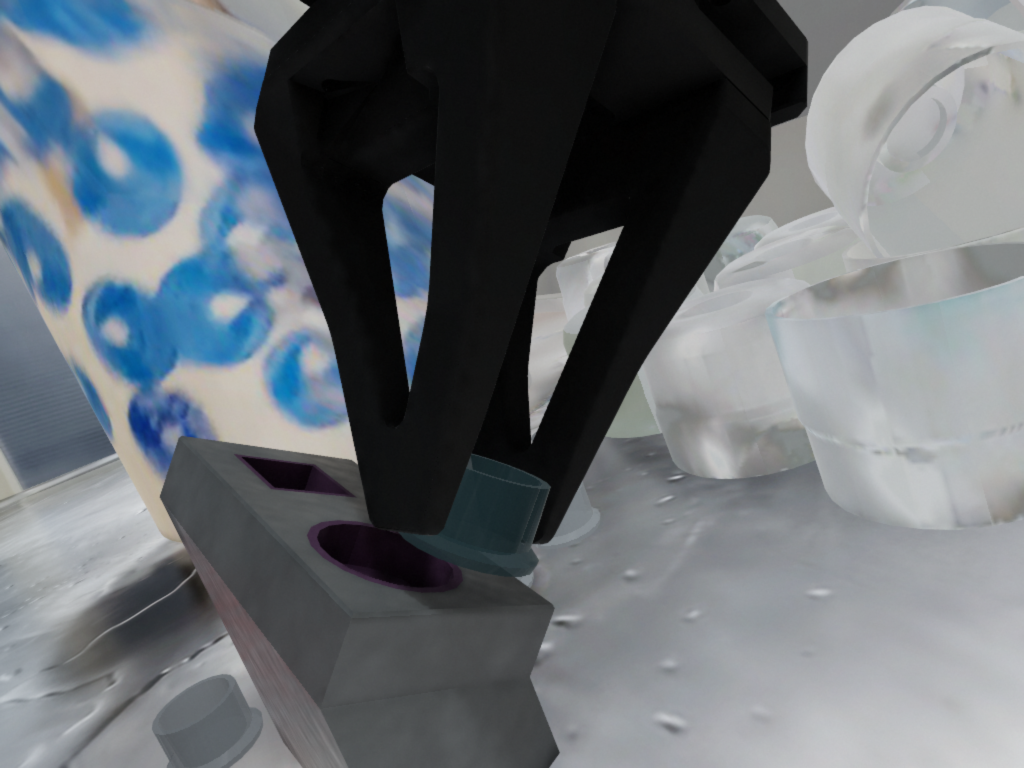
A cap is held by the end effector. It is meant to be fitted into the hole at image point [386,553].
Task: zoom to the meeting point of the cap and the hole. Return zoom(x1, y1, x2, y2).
zoom(210, 228, 750, 768)
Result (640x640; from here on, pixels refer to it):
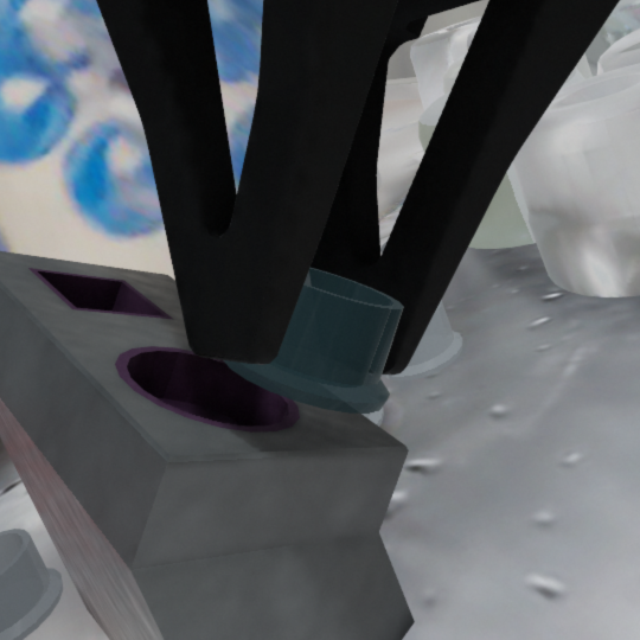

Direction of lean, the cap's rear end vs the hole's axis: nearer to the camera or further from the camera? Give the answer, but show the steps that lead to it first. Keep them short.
If it were straight, the cap would be seen about 73° from end-on
It's seen about 76° from end-on
Its rear end leans 76 - 73 = 3° further from the camera, so its leading end points nearer to the camera
Final answer: further

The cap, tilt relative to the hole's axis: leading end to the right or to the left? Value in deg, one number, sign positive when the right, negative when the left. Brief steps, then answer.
Leading end at (303, 378)
10 mm back along its center line: (326, 305)
If it were straight, that would be at (328, 306)
The difference has a component of 1.9 px to the left
At about 7.66 px/mm, that's 1.9 / 7.66 = 0.2 mm
Its rear end leans asin(0.2 / 10) = 1° that way, so its leading end points to the right
Final answer: 1

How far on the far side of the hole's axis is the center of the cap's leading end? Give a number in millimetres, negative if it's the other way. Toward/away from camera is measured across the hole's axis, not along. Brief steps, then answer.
Leading end at (303, 378), hole at (209, 386)
Gap along the axis ≈ 8.7 mm
Pushed straight in, it lands at (281, 439)
Its miss has a component of 28.0 px nearer to the camera
Scale that way ≈ 2.64 px/mm
Offset = 28.0 / 2.64 = 10.6 mm
Final answer: -10.6

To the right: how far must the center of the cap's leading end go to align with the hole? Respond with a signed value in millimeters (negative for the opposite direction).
-11.7

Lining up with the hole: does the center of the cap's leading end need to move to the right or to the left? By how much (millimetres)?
left, 11.7 mm
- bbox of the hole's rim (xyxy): [127, 351, 288, 426]
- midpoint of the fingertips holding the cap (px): (300, 366)
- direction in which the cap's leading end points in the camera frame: [-0.31, 0.95, 0.01]
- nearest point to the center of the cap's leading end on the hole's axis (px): (229, 329)
